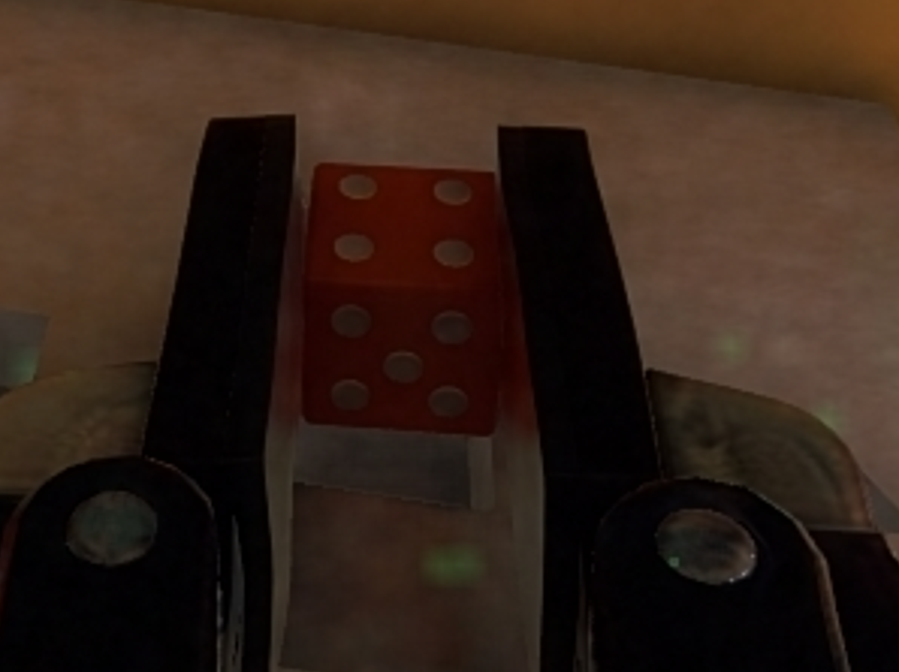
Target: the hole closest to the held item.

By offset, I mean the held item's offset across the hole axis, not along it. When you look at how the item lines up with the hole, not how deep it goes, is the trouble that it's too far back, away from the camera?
Yes
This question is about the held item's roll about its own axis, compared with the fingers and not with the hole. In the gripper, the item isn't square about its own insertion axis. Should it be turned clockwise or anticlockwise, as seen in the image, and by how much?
anticlockwise, 2°
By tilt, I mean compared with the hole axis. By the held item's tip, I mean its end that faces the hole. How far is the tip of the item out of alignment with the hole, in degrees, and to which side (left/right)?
7 degrees, right
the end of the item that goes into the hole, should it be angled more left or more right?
left
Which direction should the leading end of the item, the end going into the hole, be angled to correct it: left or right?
left
